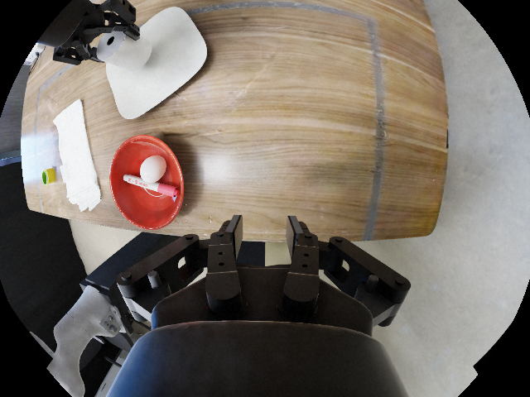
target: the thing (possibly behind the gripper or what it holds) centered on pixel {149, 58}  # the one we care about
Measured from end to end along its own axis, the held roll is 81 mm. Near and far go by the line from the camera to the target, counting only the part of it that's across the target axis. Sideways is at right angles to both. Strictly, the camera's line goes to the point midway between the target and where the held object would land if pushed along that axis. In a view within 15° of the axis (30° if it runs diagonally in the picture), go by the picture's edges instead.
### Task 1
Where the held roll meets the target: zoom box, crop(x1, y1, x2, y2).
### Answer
crop(40, 0, 240, 200)
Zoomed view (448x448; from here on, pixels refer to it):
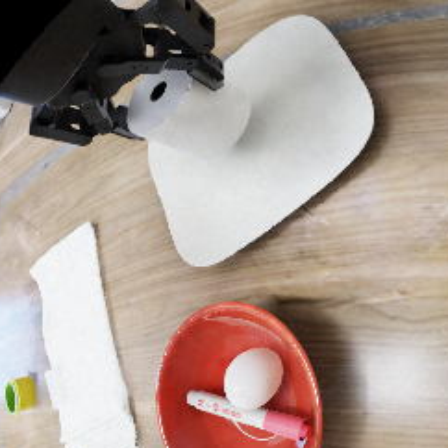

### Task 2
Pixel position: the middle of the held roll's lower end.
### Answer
[217, 123]

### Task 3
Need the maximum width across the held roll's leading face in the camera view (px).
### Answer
82

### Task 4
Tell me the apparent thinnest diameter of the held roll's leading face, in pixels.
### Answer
48

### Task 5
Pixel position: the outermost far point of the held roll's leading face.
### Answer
[198, 111]

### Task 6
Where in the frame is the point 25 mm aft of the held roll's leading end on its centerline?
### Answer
[201, 114]

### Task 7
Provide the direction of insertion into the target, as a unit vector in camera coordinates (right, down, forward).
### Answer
[0.01, -0.26, 0.97]

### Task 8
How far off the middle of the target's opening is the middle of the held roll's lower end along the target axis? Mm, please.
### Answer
Hard to tell at this size: roughly 0 to 38 mm. A closer look would settle it.

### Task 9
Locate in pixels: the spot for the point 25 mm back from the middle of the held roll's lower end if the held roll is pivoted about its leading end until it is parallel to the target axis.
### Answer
[201, 113]

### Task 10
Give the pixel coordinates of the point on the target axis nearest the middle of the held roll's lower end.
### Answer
[234, 122]

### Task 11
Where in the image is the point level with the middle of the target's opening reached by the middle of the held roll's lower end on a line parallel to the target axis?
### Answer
[229, 131]

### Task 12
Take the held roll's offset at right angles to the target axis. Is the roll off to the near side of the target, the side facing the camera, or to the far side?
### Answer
far

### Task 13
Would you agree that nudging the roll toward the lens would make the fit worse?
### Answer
No
